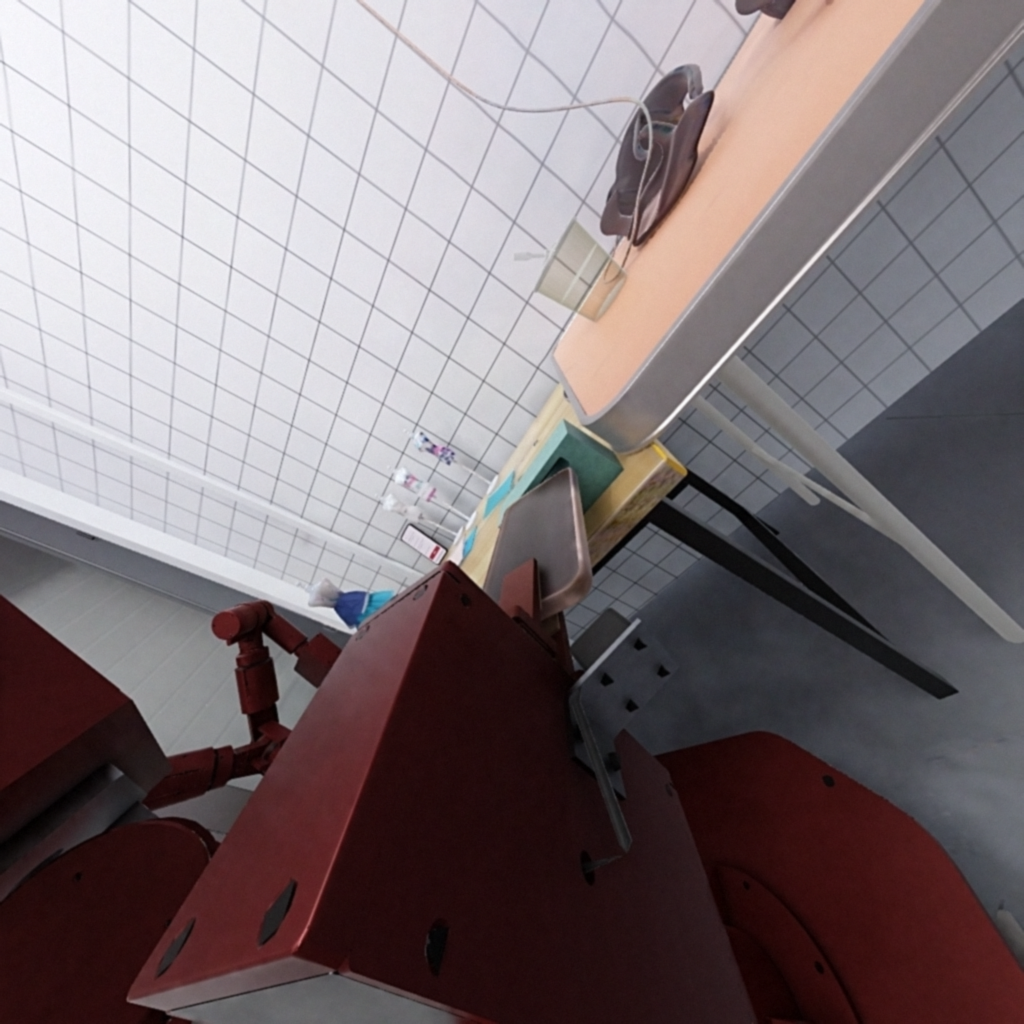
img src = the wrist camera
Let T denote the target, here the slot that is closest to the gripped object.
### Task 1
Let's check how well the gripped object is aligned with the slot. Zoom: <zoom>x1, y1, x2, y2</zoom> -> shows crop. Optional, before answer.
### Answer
<zoom>450, 430, 630, 610</zoom>
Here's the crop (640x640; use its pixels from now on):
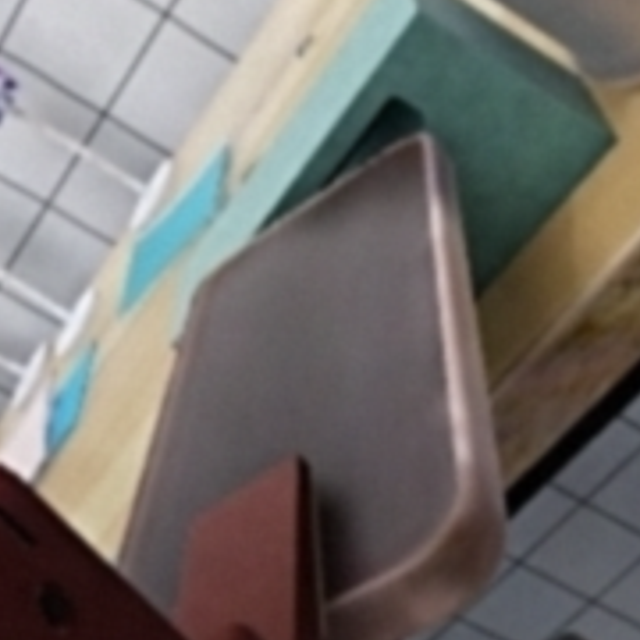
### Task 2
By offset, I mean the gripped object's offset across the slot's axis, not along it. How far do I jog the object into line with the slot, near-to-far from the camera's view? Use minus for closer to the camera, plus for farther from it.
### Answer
+3 mm
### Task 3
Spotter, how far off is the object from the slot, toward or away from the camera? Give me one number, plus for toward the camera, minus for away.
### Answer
+3 mm
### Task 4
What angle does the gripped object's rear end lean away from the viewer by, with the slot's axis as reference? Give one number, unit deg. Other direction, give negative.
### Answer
-4
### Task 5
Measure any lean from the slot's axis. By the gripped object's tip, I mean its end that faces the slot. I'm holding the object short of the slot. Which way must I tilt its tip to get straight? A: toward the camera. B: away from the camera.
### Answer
A
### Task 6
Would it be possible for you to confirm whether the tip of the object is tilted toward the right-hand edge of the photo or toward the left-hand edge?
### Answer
It is tilted toward the right-hand edge.
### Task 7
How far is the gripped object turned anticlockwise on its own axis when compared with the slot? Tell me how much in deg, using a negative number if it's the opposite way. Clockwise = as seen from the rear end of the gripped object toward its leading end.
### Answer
-19
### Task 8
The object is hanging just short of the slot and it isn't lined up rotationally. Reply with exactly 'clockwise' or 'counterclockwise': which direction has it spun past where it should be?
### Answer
clockwise
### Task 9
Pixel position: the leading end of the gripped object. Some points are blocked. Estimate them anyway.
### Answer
x=318, y=215
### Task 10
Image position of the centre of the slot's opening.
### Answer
x=323, y=221
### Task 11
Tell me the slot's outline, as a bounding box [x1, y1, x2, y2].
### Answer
[226, 93, 431, 333]
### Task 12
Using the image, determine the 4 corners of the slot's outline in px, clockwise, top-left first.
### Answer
x=391, y=93, x=431, y=117, x=262, y=333, x=226, y=313
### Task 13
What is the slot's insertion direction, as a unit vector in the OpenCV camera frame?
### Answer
[0.04, -0.53, 0.85]
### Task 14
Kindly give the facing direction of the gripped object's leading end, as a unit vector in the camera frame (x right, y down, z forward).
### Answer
[0.12, -0.48, 0.87]
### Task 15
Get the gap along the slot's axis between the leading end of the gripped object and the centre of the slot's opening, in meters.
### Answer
0.002
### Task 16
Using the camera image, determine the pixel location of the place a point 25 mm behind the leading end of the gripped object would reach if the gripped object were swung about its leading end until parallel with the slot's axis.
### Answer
x=321, y=261
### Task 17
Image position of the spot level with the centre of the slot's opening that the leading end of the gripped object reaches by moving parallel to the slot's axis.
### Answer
x=318, y=211
